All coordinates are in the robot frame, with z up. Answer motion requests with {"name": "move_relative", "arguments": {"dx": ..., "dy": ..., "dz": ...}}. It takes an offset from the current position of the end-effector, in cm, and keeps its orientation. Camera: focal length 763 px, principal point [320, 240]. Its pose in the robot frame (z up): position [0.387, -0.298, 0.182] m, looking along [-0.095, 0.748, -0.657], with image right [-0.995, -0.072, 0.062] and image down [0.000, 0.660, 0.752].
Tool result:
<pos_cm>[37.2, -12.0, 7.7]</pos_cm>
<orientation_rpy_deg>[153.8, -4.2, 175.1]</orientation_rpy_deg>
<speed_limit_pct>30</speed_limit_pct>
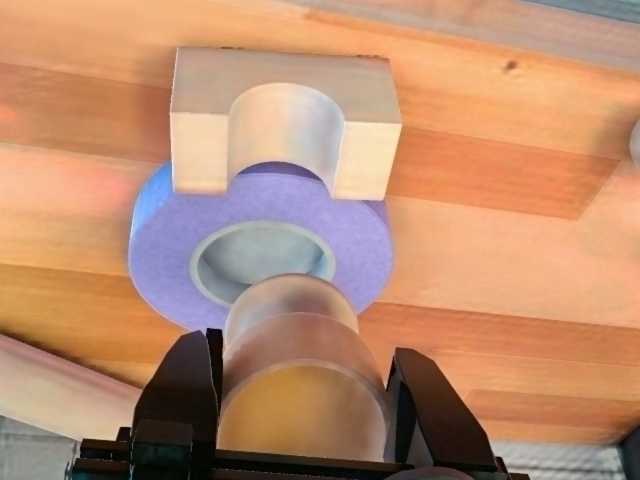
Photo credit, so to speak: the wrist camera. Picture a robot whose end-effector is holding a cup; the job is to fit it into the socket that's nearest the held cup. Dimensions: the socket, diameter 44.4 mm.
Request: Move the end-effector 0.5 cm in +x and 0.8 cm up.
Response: {"name": "move_relative", "arguments": {"dx": 0.5, "dy": 0.0, "dz": 0.8}}
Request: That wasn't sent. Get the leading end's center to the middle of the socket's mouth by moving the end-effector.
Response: {"name": "move_relative", "arguments": {"dx": 0.9, "dy": 0.0, "dz": -2.6}}
